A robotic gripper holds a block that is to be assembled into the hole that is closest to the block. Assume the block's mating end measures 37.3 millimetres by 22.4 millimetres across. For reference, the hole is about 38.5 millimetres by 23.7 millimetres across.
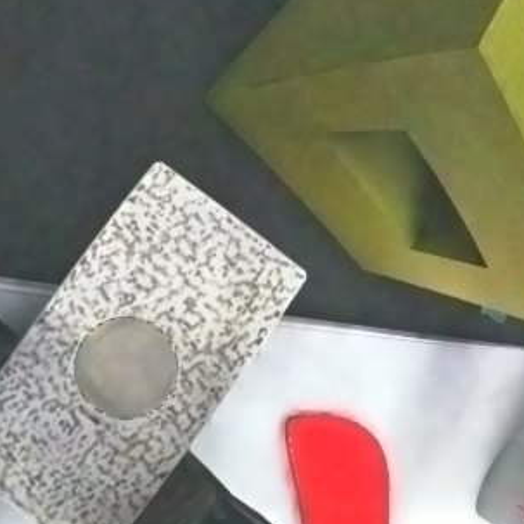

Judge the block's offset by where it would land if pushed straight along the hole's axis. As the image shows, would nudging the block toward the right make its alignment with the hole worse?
No

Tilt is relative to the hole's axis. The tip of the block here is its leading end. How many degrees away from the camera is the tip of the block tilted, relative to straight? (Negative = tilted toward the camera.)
4°

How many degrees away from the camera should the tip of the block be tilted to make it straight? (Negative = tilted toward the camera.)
-4°

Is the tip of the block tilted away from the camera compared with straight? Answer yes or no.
yes

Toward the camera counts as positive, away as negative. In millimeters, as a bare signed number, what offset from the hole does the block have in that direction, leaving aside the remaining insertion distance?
-11

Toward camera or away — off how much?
11 mm away from the camera.

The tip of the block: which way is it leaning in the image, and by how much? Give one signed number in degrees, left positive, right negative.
2°

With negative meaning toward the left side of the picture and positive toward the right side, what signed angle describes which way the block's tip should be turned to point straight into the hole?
+2°
